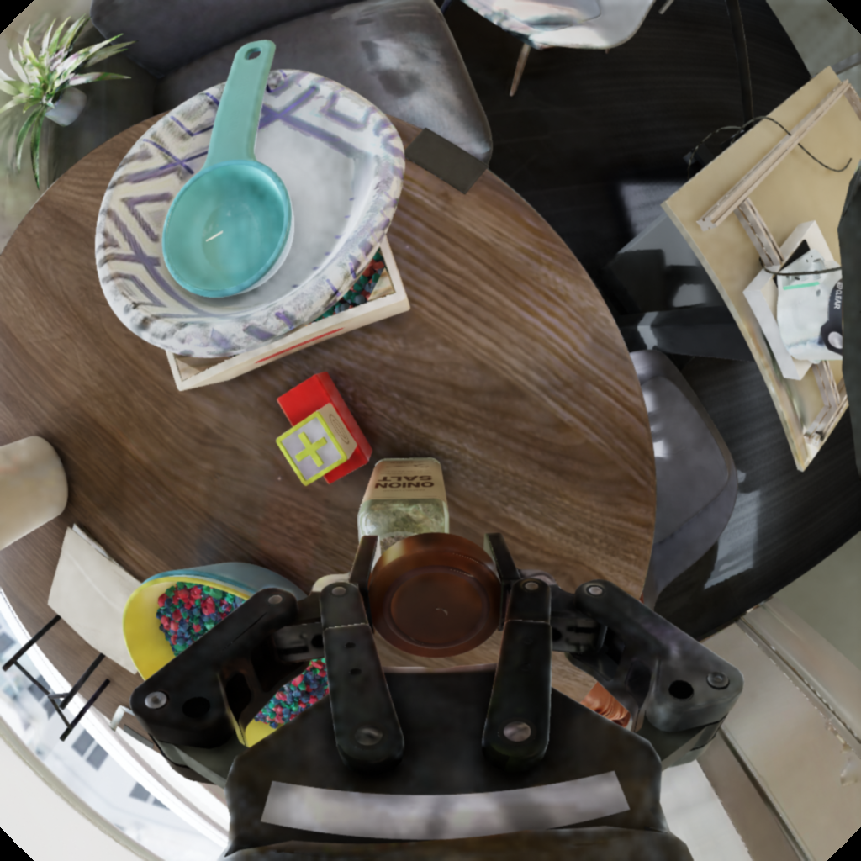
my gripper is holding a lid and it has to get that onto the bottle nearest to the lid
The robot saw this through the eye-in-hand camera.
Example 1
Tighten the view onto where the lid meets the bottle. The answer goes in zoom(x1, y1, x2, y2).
zoom(280, 410, 540, 670)
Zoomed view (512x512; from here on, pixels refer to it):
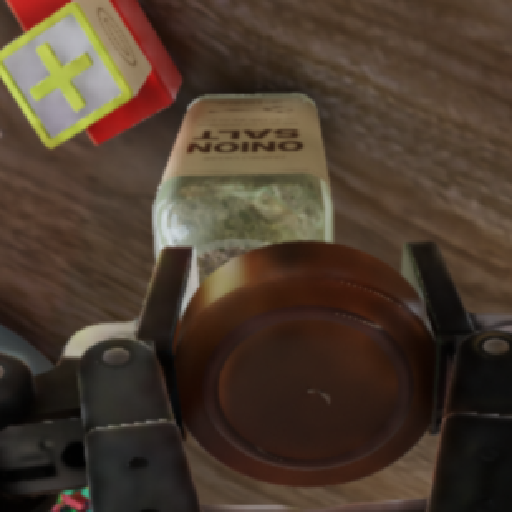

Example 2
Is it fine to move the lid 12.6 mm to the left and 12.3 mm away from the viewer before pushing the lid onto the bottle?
Yes. It's already straight, so go ahead.

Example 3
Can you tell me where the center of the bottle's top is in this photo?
(241, 316)

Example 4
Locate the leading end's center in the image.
(306, 353)

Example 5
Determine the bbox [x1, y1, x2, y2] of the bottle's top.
[154, 239, 330, 386]

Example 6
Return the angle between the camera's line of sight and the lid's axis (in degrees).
34°

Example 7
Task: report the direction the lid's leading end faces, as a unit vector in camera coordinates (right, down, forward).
[-0.02, -0.20, 0.98]

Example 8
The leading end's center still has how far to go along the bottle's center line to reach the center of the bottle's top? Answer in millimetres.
31.7 mm

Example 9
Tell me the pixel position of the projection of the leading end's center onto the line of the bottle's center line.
(235, 406)

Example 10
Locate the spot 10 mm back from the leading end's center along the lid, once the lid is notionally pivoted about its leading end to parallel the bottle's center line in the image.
(308, 386)

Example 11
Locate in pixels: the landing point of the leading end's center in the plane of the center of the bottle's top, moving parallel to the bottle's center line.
(301, 268)
